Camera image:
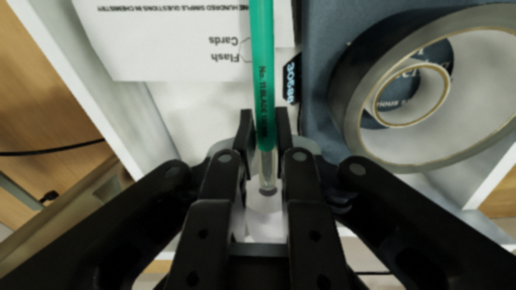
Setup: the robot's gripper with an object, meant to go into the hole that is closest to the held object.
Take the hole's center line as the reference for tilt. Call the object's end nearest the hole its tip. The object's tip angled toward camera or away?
away
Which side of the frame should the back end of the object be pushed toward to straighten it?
Left
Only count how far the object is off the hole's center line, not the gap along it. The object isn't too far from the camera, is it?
No, it isn't.
